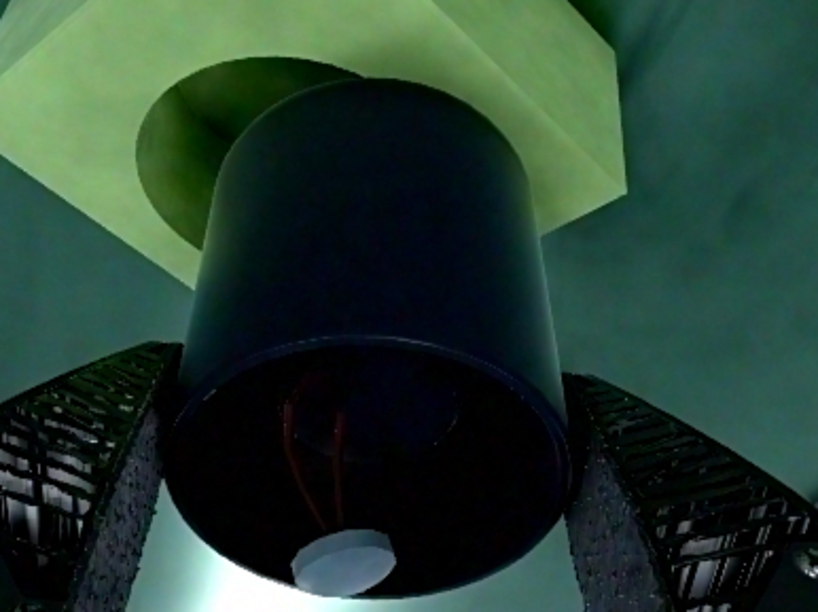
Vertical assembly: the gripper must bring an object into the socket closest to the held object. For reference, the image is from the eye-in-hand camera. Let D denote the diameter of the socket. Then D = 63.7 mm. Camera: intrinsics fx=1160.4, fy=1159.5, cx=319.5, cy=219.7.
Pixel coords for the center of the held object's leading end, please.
(372, 207)
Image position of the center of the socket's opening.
(290, 180)
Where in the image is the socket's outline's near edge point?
(305, 58)
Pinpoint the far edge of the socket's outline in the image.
(278, 279)
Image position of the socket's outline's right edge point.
(446, 204)
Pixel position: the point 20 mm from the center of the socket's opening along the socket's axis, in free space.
(276, 253)
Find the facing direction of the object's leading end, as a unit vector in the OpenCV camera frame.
[0.05, -0.62, 0.78]
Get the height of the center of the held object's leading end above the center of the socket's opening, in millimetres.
5.0 mm
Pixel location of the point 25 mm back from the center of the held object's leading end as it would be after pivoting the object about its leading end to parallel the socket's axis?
(360, 304)
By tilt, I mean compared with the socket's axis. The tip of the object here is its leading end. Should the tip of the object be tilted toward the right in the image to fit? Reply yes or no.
yes
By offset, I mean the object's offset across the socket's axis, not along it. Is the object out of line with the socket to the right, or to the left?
right
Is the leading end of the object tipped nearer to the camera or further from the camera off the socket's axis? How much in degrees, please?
further, 8.8°
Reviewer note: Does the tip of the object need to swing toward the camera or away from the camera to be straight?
The tip needs to swing 8.8° toward the camera.
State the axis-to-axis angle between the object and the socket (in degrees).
9.4°
